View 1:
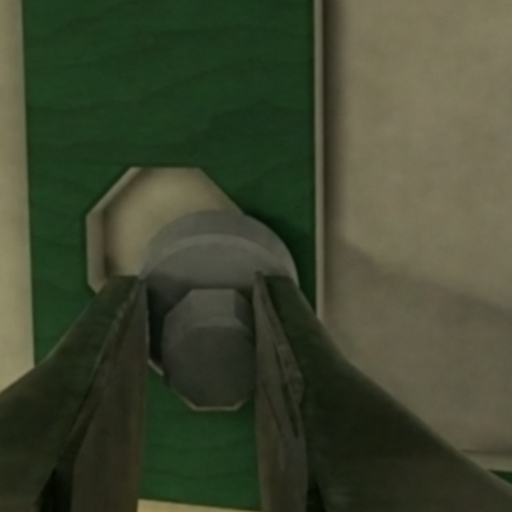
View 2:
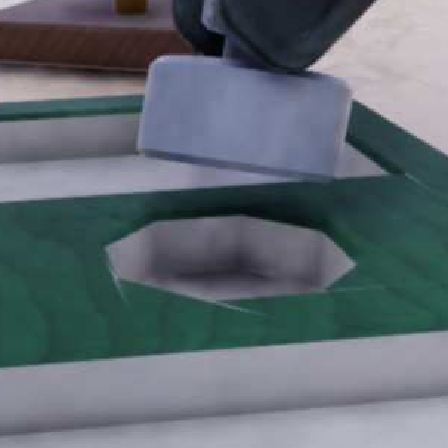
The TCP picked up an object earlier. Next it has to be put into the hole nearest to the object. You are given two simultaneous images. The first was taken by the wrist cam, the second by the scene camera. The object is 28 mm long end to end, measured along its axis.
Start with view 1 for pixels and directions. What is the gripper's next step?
Swing the object's rear end 14 degrees to the left and 11 degrees toward the top of the picture, pivoting on its leading end. Move the object 10.5 mm to the left and 3.2 mm toward the top of the picture. Then push it straight in.
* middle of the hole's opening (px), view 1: [164, 253]
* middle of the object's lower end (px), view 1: [215, 284]
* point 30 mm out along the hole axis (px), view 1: [101, 290]
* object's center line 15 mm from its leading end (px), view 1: [214, 325]
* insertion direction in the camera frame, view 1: [0.30, -0.10, 0.95]
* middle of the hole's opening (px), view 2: [227, 248]
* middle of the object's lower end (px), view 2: [234, 170]
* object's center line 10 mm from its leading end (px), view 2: [248, 91]
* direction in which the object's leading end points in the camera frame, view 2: [-0.14, 0.96, 0.22]
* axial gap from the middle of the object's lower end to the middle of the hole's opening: 6.7 mm
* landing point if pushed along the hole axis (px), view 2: [231, 219]
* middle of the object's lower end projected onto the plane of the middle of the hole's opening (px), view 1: [225, 276]
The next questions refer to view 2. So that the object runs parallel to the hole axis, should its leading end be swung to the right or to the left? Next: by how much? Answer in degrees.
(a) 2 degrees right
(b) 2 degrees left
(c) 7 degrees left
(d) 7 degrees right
d
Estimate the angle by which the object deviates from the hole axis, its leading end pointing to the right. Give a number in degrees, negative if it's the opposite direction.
-7
